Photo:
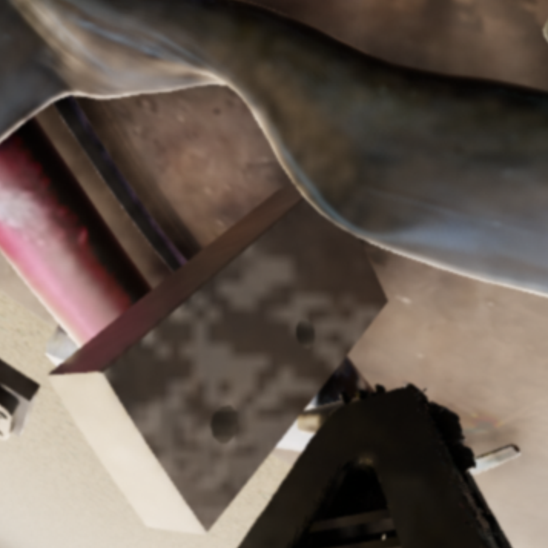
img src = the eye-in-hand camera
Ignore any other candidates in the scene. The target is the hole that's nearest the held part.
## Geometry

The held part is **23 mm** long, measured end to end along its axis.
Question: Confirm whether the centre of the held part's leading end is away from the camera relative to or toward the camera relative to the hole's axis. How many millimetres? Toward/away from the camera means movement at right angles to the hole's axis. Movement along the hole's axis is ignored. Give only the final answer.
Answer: 3.5 mm toward
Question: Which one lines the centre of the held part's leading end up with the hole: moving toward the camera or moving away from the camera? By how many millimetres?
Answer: 3.5 mm away
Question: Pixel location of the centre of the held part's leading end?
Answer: [302, 421]
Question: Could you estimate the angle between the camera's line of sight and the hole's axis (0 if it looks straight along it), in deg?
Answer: 44
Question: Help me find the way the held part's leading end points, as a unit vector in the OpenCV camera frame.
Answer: [-0.83, 0.26, 0.49]
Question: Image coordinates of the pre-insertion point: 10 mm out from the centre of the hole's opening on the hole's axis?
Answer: [262, 423]
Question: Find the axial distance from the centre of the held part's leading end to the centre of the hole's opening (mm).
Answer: 22.9
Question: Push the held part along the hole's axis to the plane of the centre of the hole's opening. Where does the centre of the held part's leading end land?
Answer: [212, 424]
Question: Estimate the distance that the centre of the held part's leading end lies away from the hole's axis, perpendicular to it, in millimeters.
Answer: 3.5
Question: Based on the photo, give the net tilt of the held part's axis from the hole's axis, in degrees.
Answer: 1
